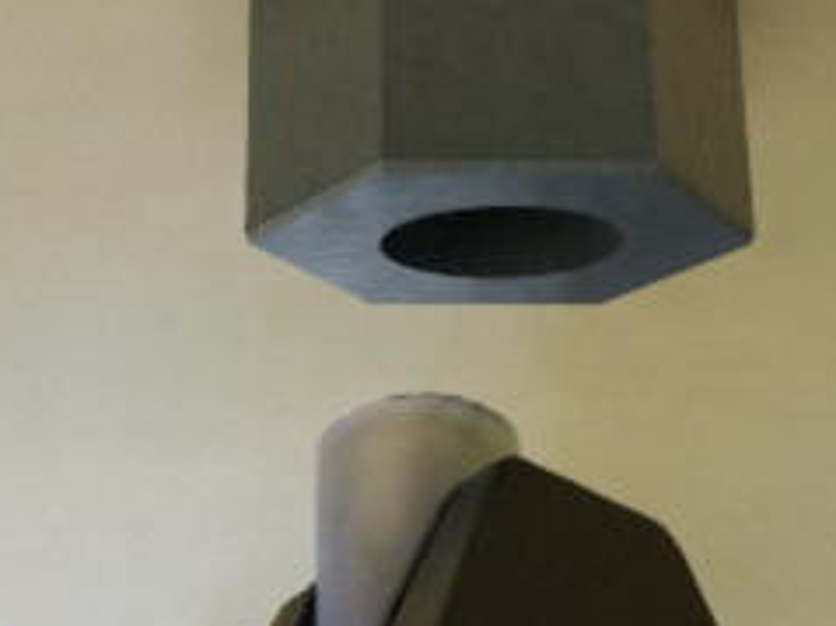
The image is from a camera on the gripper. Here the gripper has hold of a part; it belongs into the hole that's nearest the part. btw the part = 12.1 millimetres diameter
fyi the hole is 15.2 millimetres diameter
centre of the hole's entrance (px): (501, 243)
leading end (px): (417, 441)
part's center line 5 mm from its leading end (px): (420, 519)
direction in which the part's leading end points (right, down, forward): [-0.04, -0.70, 0.71]
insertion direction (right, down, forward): [-0.01, -0.88, 0.47]
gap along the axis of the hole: 13 mm
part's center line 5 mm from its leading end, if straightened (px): (418, 528)
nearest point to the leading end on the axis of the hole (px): (507, 447)
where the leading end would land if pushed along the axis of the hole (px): (414, 235)
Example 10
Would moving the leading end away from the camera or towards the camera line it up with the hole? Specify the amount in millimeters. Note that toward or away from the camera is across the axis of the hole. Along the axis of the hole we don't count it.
away, 2 mm
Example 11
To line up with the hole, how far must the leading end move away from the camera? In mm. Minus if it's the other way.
2
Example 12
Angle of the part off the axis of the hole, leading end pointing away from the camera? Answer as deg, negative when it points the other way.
17
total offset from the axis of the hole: 6 mm
